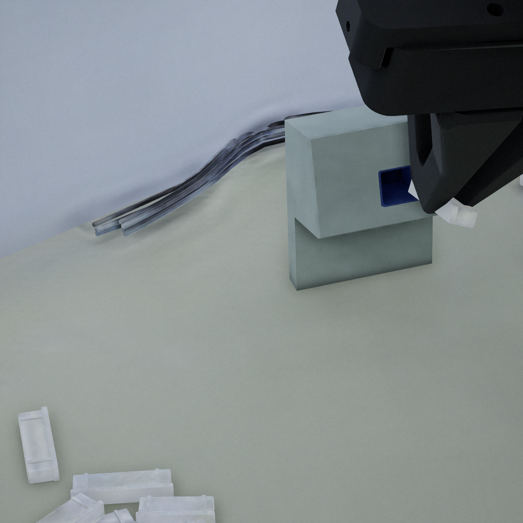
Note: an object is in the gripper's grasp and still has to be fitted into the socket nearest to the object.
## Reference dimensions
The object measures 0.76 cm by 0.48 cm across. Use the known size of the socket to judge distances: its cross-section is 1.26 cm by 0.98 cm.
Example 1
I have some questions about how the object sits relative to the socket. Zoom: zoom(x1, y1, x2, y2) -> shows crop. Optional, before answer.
zoom(340, 110, 460, 230)
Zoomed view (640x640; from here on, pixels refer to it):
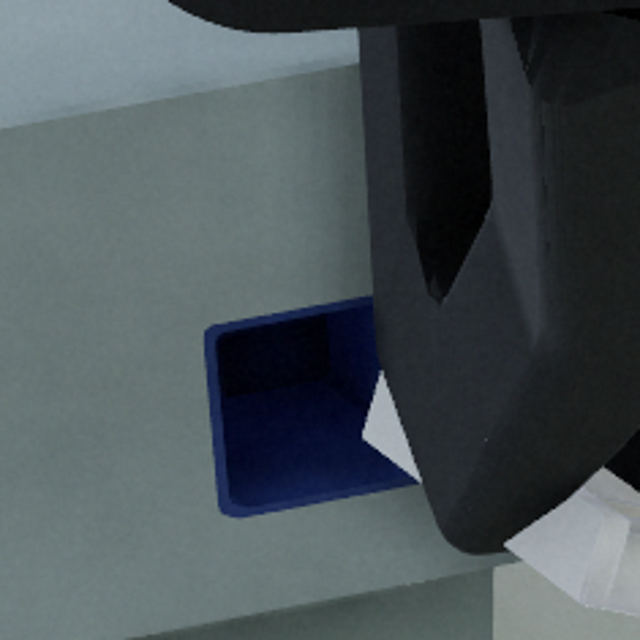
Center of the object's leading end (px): [437, 410]
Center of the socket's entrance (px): [334, 401]
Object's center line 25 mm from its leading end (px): [615, 542]
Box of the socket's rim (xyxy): [214, 291, 454, 511]
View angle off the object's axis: 26°
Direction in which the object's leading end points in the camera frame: [-0.28, -0.30, 0.91]
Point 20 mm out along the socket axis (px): [471, 502]
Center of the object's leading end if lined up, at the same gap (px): [382, 436]
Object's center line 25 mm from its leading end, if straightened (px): [615, 539]
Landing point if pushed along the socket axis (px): [388, 375]
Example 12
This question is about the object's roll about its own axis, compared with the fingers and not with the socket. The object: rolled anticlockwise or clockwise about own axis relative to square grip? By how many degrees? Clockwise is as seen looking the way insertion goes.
Clockwise, 16°
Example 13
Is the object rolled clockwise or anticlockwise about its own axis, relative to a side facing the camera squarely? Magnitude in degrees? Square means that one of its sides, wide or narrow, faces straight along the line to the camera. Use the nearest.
Anticlockwise, 22°
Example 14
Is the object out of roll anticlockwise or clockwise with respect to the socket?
Clockwise
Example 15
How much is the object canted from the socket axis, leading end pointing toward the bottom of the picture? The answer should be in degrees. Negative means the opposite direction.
0
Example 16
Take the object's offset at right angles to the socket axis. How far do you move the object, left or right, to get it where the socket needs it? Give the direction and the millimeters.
3.0 mm left
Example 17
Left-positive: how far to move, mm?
3.0 mm
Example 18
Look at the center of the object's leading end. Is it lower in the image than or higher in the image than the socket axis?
Higher
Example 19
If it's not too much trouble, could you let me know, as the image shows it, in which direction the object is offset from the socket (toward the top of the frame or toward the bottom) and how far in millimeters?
Toward the top of the frame, 1.2 mm
